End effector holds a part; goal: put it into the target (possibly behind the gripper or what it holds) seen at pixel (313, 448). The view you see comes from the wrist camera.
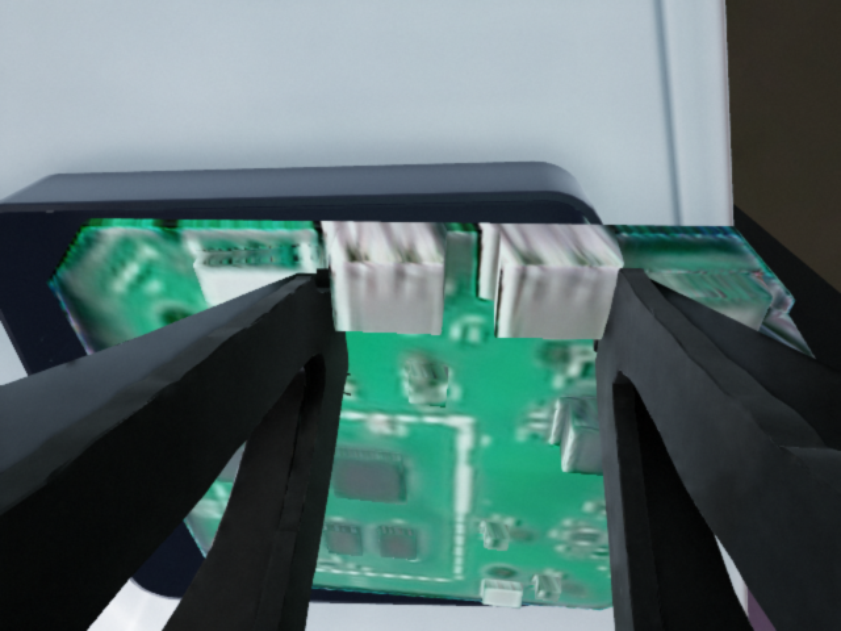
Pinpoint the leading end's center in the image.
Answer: (412, 464)
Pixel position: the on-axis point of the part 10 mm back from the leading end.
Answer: (406, 512)
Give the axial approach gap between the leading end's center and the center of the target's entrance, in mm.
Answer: 11
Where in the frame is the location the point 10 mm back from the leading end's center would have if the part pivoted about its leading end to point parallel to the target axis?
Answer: (409, 507)
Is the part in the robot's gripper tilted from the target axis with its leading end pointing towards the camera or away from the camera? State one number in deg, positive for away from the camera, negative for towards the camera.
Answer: -9
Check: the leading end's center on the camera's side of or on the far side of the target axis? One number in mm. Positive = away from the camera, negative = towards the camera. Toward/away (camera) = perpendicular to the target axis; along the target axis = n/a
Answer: -12
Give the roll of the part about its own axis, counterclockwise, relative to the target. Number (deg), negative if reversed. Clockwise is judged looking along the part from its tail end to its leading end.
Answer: 0
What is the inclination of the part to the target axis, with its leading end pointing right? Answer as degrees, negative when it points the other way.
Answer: 1
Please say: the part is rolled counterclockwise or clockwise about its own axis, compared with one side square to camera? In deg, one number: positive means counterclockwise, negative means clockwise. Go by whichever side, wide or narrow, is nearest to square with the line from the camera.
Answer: 7
